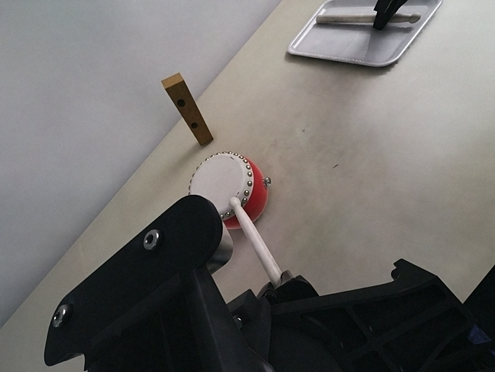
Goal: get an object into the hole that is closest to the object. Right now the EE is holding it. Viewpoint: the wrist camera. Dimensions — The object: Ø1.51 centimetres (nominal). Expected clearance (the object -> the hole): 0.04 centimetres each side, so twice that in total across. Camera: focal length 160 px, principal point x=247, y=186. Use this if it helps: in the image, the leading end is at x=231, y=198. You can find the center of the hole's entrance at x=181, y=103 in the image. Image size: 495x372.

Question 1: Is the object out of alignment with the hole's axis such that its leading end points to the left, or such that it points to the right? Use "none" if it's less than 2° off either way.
none
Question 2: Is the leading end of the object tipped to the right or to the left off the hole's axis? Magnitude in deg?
1.1° left
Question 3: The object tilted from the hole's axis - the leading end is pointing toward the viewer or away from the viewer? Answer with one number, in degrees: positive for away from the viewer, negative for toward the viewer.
1.5
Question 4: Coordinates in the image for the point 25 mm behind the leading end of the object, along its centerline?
x=240, y=213
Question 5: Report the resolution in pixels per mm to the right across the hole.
0.5
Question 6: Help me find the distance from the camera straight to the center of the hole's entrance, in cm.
40.5 cm
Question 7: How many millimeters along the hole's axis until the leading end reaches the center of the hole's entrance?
Hard to tell at this size: roughly 222 to 264 mm. A closer look would help.
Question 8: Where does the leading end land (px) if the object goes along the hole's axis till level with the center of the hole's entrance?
x=181, y=103
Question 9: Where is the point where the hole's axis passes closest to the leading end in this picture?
x=231, y=198
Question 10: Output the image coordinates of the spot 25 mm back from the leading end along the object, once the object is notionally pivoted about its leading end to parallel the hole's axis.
x=240, y=213
